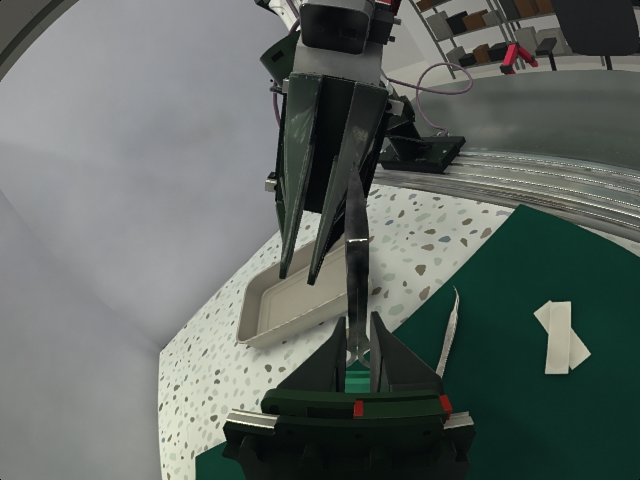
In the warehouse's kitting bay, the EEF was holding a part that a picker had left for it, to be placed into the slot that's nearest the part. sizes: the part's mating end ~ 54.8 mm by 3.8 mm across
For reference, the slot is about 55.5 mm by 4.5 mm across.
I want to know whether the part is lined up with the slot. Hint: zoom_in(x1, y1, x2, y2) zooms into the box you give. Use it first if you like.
zoom_in(190, 120, 540, 470)
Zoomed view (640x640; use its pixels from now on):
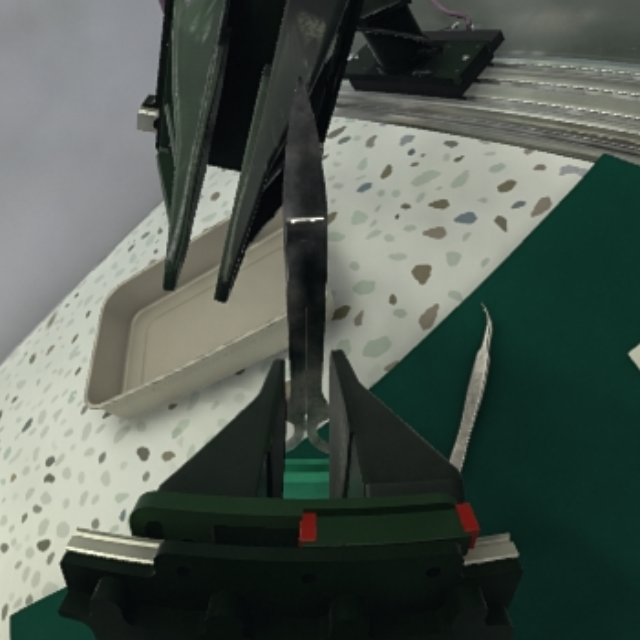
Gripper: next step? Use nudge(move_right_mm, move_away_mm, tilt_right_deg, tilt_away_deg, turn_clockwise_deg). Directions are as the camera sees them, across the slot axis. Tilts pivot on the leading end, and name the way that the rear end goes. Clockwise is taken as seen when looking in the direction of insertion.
nudge(12.1, -2.4, 1, 3, -1)
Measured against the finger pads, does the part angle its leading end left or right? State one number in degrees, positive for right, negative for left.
1.0
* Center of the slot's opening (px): (335, 467)
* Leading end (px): (305, 453)
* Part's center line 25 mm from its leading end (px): (306, 410)
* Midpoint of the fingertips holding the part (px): (307, 381)
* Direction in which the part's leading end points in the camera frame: [0.08, 0.90, 0.42]
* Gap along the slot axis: 5.3 mm
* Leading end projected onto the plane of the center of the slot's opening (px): (305, 462)
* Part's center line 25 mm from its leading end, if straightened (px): (306, 408)
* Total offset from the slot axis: 12.3 mm
